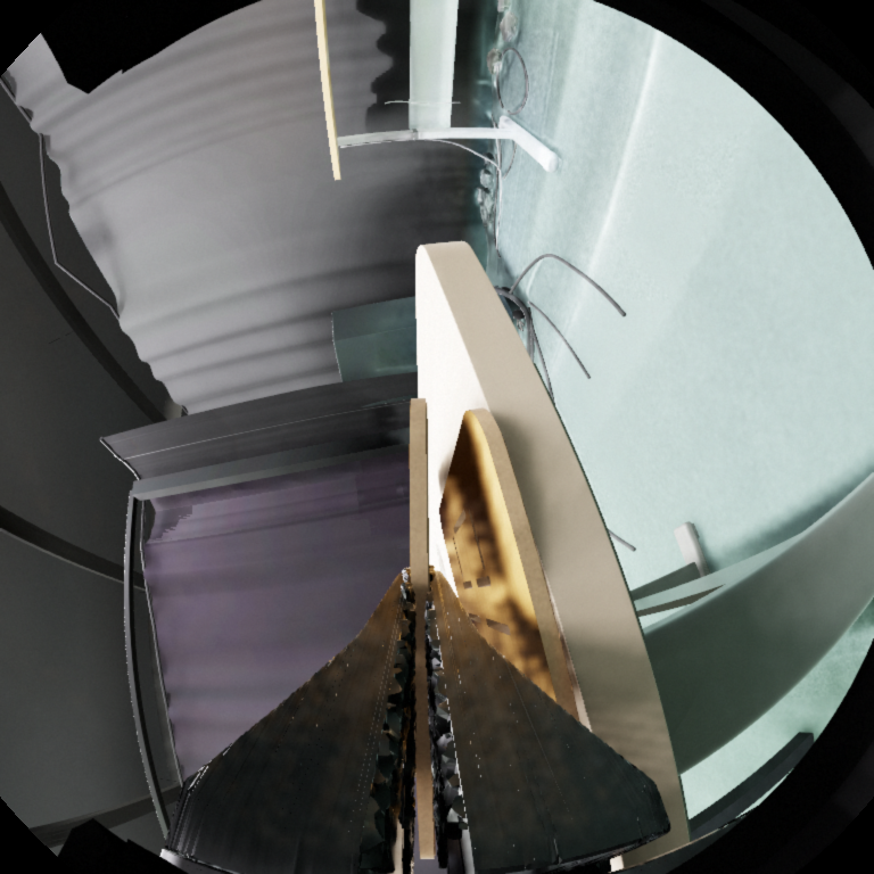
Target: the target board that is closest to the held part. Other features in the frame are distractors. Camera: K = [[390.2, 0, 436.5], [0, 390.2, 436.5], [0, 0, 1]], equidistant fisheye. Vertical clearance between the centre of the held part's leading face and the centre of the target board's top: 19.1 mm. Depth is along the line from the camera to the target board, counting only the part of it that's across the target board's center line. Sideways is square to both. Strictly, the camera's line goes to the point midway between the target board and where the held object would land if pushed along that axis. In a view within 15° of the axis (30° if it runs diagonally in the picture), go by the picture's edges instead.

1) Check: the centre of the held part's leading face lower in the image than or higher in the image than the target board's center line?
higher

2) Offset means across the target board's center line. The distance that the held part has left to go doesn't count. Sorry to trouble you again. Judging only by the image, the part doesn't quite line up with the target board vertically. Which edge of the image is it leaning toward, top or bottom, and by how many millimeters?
Top, 19.7 mm
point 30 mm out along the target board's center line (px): (411,671)

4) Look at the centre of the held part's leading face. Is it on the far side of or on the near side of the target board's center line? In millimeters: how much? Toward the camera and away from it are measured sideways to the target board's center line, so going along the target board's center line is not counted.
Unclear from this view: somewhere between 8.0 mm to the far side and 19.0 mm to the far side. I'd look again from closer, or from another side.

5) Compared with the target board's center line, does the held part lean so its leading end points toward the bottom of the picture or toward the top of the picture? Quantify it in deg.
down, 12 degrees

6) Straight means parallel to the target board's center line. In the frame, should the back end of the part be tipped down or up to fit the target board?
down
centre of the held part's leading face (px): (428,617)
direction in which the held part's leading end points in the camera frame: [1.00, -0.01, 0.03]

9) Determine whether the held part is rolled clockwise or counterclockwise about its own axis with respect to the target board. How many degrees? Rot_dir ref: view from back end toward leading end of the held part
clockwise, 9 degrees

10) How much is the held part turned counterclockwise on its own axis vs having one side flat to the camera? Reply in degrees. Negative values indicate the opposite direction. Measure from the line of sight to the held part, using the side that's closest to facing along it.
-12
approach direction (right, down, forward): [0.97, -0.19, 0.14]
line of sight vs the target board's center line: 82 degrees
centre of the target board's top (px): (491,652)
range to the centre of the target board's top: 15.1 cm
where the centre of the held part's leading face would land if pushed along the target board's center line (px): (475,606)
